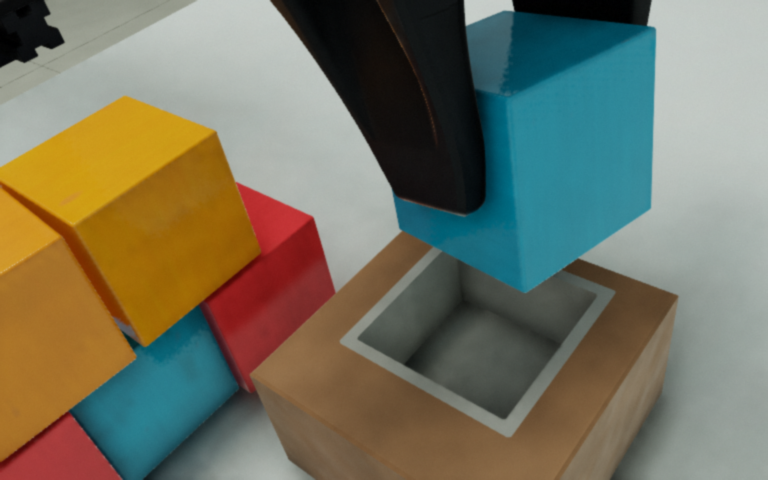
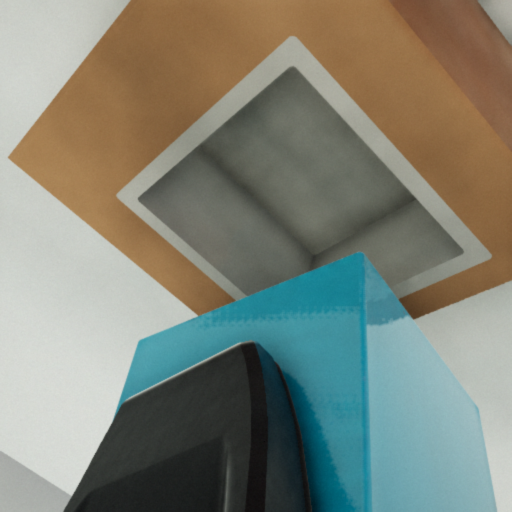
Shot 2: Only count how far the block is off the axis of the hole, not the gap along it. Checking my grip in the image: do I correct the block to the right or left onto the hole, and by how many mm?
Left, 10 mm
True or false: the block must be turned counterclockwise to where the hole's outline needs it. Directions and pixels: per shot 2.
True
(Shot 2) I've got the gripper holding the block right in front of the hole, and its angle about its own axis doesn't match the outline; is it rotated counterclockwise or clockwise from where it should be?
It's rotated 12° clockwise from where it should be.
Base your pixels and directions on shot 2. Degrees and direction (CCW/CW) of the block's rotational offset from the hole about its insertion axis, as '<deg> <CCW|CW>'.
12 CW
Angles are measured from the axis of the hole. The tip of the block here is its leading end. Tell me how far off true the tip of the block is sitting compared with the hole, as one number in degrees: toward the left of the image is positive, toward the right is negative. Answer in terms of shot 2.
10°
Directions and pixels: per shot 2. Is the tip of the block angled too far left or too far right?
Too far left
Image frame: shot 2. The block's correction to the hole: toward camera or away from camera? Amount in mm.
Toward camera, 11 mm.
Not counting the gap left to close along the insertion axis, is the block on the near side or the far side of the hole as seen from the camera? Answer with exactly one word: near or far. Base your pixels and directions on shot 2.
far
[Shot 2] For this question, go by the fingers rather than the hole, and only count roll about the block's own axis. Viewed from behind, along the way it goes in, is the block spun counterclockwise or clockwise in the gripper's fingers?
clockwise
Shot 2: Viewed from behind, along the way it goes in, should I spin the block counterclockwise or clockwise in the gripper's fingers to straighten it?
counterclockwise
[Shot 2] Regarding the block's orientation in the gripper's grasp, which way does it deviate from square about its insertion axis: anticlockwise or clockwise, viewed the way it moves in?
Clockwise
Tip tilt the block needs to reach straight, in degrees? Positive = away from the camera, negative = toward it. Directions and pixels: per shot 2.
-2°
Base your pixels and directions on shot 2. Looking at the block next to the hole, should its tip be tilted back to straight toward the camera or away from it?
Its tip should be tilted back toward the camera.
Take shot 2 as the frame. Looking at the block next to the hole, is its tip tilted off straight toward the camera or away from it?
Its tip is tilted off away from the camera.
